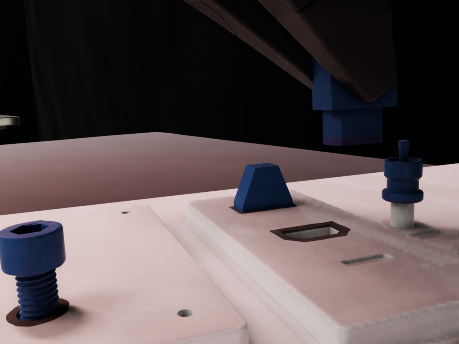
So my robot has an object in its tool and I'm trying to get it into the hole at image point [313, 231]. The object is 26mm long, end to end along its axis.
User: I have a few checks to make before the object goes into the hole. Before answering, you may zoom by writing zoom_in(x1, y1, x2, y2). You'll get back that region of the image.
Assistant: zoom_in(179, 30, 459, 310)
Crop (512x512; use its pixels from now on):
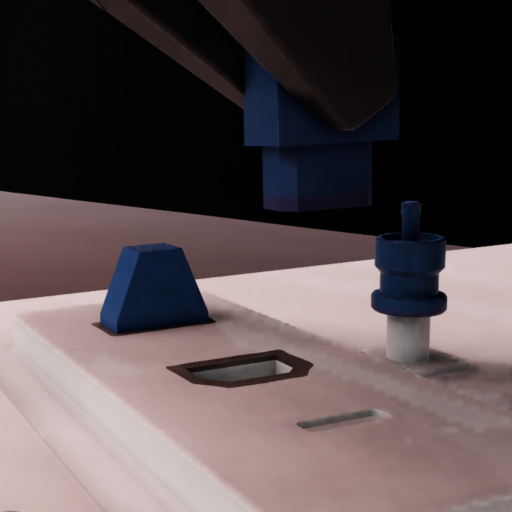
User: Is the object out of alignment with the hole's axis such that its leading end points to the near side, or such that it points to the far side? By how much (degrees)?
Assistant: 1° to the near side
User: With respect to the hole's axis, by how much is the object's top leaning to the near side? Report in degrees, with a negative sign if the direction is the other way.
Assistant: -1
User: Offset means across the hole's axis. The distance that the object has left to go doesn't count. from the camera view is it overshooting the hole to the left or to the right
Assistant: to the right
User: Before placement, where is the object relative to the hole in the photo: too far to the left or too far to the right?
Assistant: It's too far to the right.
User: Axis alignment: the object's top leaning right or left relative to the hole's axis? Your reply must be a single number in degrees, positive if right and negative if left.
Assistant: -1
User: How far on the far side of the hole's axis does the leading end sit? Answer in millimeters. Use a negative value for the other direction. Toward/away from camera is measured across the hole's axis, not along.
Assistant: -2
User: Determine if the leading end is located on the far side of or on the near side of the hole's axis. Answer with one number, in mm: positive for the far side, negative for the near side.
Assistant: -2
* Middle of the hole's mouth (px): [245, 369]
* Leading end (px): [320, 206]
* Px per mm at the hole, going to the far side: 1.7
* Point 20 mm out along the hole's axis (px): [244, 255]
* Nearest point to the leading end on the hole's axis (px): [244, 206]
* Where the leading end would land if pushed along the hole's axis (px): [318, 375]
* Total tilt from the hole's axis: 1°
